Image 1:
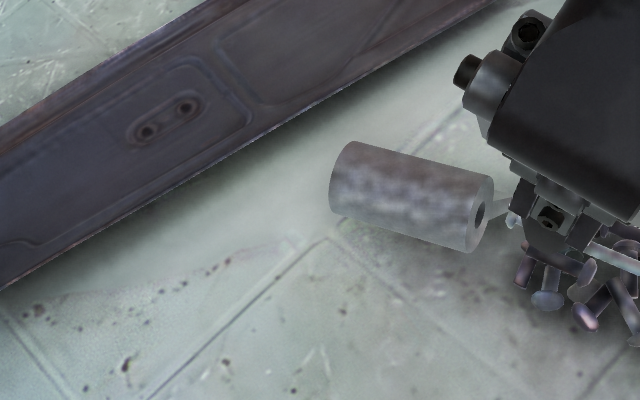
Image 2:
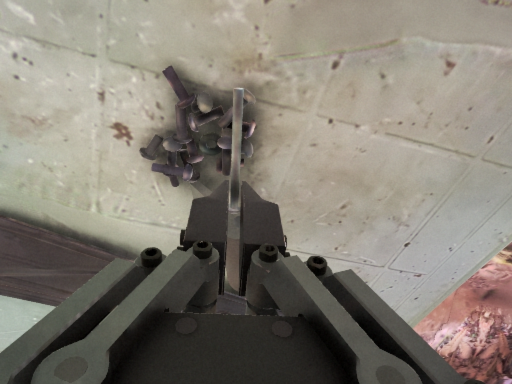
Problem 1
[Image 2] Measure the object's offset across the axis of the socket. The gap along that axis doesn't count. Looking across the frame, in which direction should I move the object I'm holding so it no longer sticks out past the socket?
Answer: To the right.

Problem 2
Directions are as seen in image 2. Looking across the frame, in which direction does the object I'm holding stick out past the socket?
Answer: To the left.

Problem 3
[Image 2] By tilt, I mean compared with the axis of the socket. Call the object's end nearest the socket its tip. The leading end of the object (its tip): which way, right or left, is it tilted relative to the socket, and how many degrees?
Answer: Left, 8°
